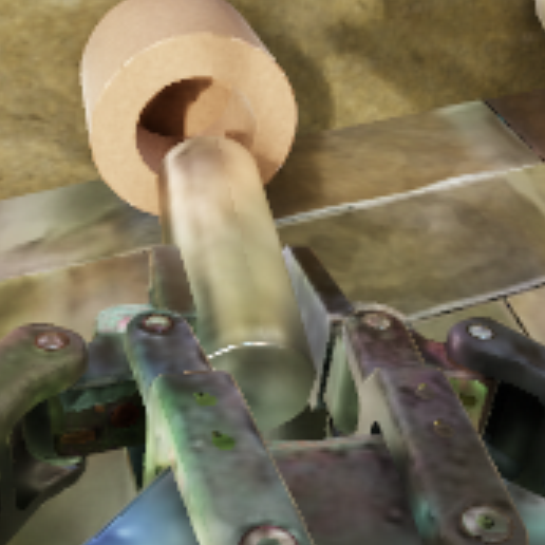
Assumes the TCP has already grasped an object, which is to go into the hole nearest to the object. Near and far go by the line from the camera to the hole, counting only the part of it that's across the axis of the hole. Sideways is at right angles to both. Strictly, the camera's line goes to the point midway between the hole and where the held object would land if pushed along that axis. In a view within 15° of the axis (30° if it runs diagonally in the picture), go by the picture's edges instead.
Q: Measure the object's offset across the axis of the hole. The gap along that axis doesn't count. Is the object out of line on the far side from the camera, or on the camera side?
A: On the far side from the camera, 14.4 mm.
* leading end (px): (207, 178)
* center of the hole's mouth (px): (196, 132)
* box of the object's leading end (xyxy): [156, 134, 257, 219]
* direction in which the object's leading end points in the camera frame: [-0.01, -0.59, 0.81]
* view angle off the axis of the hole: 31 deg
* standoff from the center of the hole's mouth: 1.5 mm
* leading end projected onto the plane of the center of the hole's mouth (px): (206, 175)
